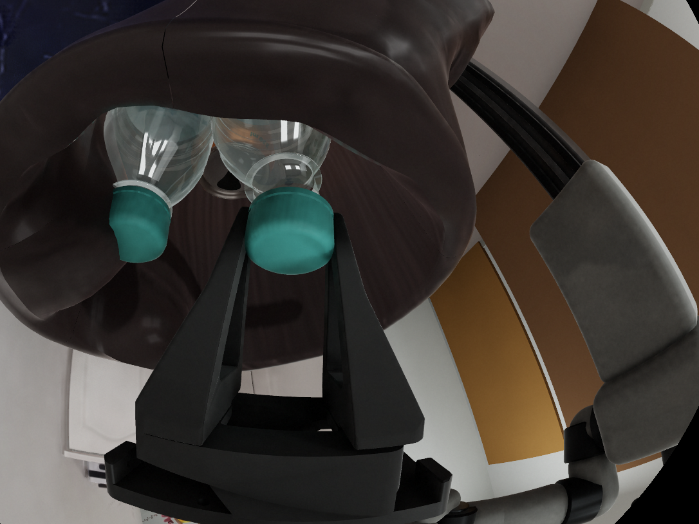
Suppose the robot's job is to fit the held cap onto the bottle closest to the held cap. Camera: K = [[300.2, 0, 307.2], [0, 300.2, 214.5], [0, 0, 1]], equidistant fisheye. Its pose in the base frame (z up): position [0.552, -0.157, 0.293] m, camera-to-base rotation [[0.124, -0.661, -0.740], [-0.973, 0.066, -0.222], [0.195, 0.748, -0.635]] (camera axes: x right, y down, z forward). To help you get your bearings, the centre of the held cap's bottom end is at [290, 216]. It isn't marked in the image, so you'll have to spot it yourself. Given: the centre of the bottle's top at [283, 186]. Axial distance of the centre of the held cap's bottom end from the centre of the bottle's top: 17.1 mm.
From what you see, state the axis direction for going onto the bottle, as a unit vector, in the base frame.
[0.00, 0.00, -1.00]
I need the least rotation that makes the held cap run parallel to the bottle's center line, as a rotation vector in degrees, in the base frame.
[12, 1, 0]
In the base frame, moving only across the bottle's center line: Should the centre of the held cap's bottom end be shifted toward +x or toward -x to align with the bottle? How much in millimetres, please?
0.4 mm -x
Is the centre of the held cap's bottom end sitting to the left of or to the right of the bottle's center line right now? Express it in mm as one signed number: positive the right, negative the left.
0.2
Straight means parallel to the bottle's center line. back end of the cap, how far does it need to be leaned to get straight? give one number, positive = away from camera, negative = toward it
+2°
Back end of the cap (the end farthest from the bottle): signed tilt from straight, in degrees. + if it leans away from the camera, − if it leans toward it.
-2°
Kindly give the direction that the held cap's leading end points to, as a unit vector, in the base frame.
[0.02, -0.20, -0.98]
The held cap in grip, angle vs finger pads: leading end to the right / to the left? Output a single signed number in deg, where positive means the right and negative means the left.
0
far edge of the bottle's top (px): [289, 211]
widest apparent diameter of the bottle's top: 79 px
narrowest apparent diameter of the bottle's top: 57 px
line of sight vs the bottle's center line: 44°
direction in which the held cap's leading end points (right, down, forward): [0.01, -0.76, 0.65]
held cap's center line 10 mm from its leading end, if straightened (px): [295, 238]
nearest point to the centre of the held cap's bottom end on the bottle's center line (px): [290, 217]
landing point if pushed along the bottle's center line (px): [284, 185]
